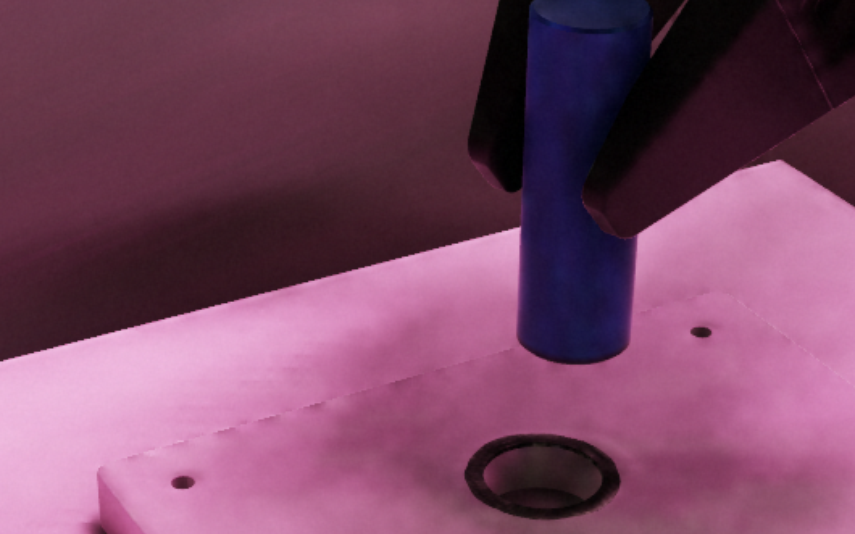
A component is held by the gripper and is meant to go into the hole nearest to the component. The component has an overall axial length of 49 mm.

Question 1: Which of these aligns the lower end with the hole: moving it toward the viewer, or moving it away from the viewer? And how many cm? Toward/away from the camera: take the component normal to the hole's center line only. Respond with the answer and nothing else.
Toward, 0.32 cm

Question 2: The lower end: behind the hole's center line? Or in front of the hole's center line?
Behind

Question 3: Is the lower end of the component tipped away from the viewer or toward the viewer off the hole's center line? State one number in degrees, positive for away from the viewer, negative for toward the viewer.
-1

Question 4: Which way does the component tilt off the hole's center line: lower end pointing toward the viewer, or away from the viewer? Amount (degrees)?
Toward, 1 degree
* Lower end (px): [573, 337]
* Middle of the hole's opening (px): [542, 474]
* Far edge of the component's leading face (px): [574, 310]
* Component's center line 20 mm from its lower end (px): [580, 210]
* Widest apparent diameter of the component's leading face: 114 px
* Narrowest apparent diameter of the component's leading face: 57 px
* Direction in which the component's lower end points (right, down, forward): [0.00, 0.86, 0.51]
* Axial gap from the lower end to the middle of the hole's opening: 2.11 cm
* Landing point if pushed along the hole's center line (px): [566, 463]
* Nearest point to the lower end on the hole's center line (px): [548, 348]
